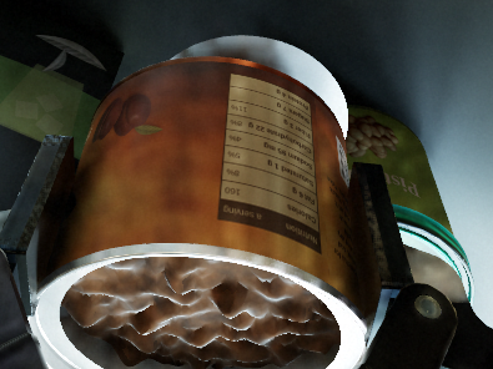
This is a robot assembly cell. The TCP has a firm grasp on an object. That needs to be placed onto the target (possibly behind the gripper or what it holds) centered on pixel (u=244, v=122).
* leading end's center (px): (216, 151)
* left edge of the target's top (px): (142, 114)
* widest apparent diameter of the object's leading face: 256 px
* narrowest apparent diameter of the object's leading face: 169 px
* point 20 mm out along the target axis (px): (242, 164)
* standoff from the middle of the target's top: 12.5 mm
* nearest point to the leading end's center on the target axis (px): (243, 148)
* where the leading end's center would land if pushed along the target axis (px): (218, 125)

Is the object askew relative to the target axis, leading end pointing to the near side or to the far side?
near side

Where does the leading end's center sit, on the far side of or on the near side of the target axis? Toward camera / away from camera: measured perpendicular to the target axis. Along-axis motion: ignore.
far side

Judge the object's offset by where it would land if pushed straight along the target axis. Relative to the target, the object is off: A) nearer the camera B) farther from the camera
B
